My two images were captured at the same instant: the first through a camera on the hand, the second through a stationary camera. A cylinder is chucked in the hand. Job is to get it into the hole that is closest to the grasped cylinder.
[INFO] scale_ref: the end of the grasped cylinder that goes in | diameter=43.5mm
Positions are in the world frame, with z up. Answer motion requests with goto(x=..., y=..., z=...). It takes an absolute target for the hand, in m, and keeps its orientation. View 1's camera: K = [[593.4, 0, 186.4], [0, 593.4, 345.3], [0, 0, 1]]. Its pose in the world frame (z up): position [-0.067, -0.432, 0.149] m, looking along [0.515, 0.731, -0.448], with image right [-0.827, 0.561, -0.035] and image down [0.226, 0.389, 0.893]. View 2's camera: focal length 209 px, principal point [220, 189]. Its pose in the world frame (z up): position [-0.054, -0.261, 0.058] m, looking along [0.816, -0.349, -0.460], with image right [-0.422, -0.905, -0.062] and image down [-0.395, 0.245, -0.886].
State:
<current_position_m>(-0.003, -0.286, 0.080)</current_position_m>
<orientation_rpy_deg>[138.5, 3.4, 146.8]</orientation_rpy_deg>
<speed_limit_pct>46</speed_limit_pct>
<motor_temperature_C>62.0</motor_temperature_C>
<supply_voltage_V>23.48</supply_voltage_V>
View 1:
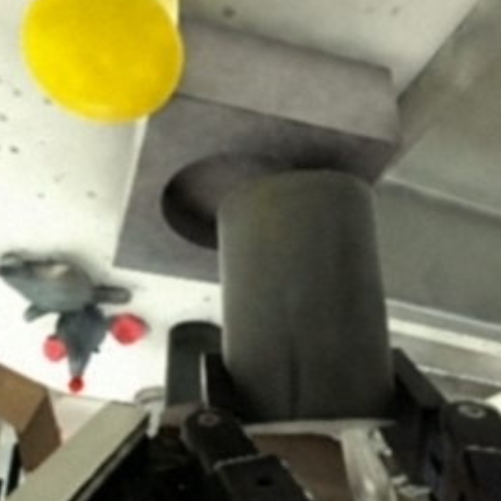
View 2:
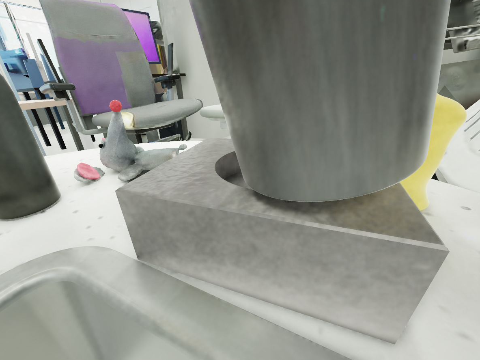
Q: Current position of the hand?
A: (-0.003, -0.286, 0.080)

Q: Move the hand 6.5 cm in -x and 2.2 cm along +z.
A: goto(x=-0.068, y=-0.286, z=0.102)
